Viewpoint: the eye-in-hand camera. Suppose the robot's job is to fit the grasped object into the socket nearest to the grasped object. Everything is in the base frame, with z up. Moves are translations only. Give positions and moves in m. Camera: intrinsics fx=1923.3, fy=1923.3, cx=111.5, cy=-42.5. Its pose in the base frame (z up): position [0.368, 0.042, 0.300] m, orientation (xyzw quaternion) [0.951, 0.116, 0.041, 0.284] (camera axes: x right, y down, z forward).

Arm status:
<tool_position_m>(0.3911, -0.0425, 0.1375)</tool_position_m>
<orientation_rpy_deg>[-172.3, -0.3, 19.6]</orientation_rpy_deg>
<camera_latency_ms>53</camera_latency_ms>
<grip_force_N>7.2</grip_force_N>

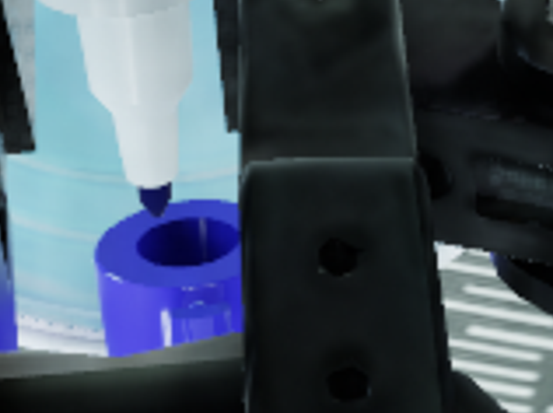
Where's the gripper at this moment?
(0.3911, -0.0425, 0.1375)
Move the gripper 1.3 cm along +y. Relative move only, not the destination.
(0.0000, 0.0130, 0.0000)
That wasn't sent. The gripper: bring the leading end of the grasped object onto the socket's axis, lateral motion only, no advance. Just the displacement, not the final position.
(0.0029, 0.0009, -0.0050)
